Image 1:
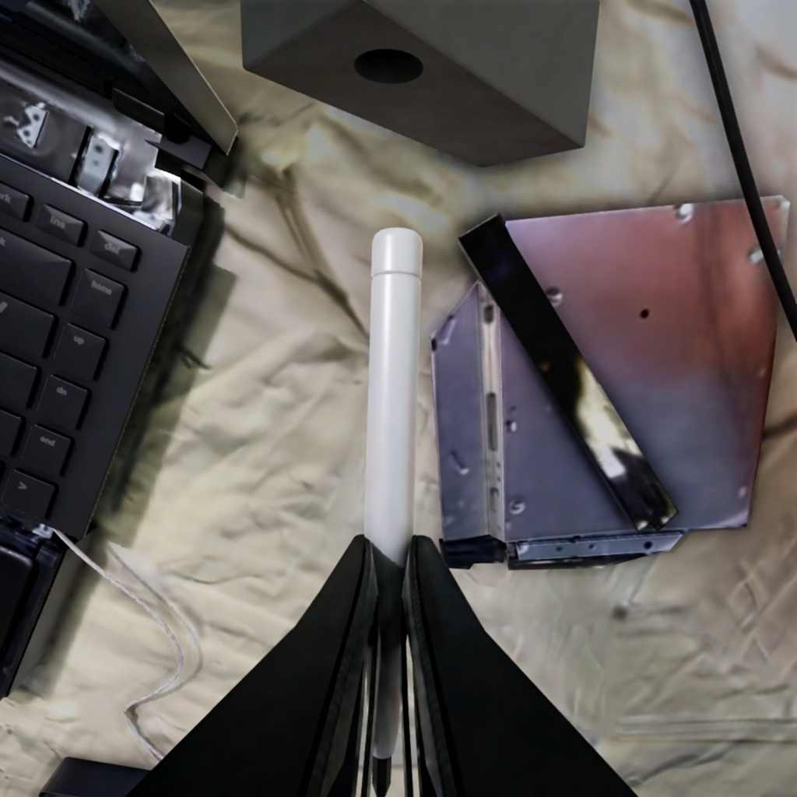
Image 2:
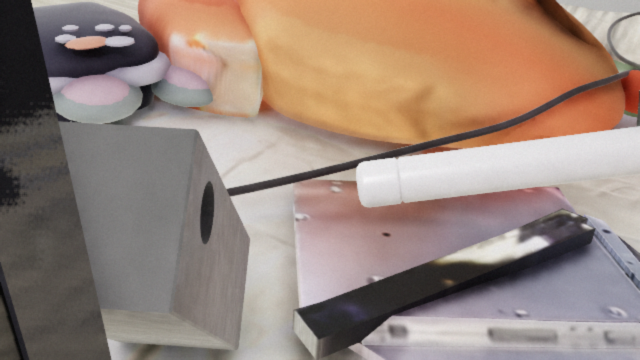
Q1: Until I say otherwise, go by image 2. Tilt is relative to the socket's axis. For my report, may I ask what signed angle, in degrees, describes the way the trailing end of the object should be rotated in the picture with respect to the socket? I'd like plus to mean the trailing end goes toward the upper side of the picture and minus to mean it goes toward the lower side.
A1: -10°
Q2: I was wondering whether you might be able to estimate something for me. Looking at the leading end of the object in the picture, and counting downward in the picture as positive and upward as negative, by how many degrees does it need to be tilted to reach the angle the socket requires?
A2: -10°
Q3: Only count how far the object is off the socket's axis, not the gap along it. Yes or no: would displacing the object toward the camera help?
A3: No
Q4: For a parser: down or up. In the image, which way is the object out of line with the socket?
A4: up
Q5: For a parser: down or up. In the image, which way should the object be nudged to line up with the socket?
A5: down
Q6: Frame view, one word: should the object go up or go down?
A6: down
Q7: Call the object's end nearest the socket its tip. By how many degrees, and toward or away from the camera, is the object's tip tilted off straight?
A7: 6 degrees, away from the camera.
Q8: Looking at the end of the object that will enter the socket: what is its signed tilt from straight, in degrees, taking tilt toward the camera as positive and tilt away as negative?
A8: -6°
